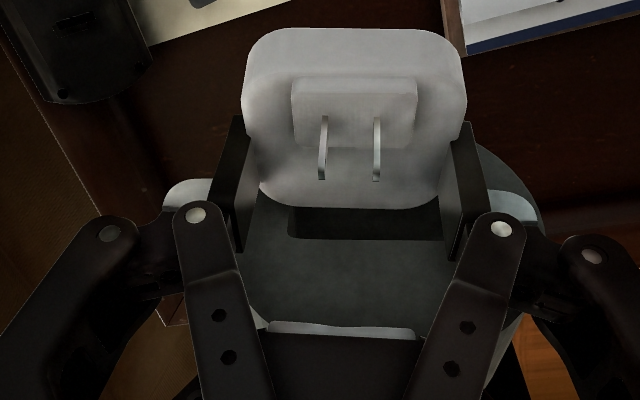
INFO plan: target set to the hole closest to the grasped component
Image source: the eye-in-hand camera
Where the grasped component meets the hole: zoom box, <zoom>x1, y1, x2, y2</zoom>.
<zoom>210, 0, 590, 380</zoom>
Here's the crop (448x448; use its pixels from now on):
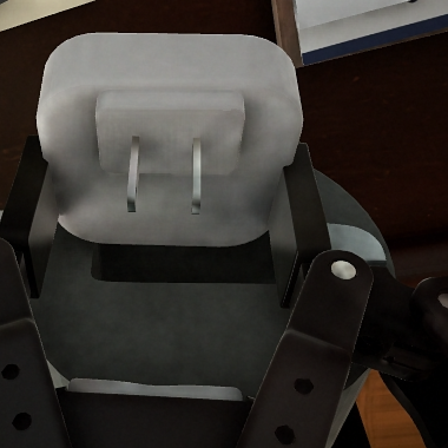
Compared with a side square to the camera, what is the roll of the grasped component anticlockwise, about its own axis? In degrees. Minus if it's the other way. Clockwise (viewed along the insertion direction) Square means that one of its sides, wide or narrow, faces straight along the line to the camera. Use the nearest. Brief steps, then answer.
Across its leading end, its midline runs from [88, 215] to [237, 221]
Square to the camera, that would run from [88, 214] to [237, 221]
So it's rolled about 0°
Final answer: 0
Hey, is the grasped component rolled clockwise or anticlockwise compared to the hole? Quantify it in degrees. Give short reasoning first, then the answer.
Across its leading end, its midline runs from [88, 215] to [237, 221]
Matched to the hole, that would run from [88, 215] to [237, 220]
So it's rolled about 1° clockwise
Final answer: 1° clockwise
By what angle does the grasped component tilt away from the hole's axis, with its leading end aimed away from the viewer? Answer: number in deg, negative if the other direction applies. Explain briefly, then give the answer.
If it were straight, the grasped component would be seen about 45° from end-on
It's seen about 33° from end-on
Its rear end leans 45 - 33 = 12° toward the viewer, so its leading end points away from the viewer
Final answer: 12
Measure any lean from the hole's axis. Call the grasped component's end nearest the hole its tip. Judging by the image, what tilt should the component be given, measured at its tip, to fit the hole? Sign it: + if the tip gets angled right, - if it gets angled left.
2°
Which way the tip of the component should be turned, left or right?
It should be turned to the right.
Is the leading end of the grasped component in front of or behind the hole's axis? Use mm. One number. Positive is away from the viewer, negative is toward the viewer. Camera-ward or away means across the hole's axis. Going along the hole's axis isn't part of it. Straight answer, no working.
9.6
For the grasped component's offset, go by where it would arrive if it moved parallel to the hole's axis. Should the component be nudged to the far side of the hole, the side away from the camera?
No
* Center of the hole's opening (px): [200, 251]
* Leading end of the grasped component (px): [162, 218]
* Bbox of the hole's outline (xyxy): [88, 220, 316, 286]
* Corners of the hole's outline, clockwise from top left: [96, 220], [304, 224], [316, 286], [88, 281]
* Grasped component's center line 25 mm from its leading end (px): [164, 165]
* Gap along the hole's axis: 3.5 mm
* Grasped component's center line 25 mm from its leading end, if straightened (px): [162, 151]
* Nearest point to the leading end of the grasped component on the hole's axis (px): [201, 243]
